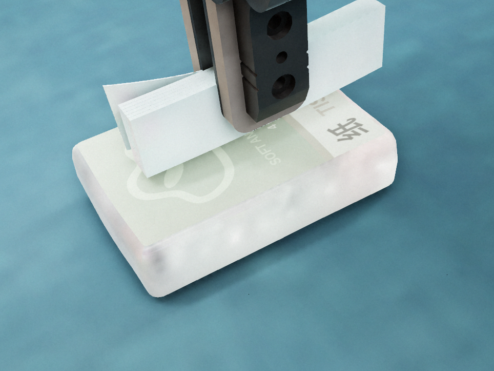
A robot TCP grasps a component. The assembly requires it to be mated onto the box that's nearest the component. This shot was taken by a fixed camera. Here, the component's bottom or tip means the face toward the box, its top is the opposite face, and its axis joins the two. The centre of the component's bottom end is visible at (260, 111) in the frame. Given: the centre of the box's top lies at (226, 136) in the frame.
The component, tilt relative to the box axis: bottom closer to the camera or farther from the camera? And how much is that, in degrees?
farther, 1.9°

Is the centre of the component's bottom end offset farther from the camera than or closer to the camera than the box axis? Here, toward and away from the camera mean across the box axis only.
farther

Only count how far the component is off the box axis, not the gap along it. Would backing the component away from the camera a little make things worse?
Yes
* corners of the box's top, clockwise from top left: (72, 143), (290, 51), (393, 129), (140, 248)
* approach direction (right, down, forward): [0.15, 0.68, 0.72]
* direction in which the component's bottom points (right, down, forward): [0.15, 0.66, 0.74]
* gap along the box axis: 3.4 mm
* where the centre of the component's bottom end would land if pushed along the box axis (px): (261, 121)
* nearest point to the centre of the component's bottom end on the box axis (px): (224, 126)
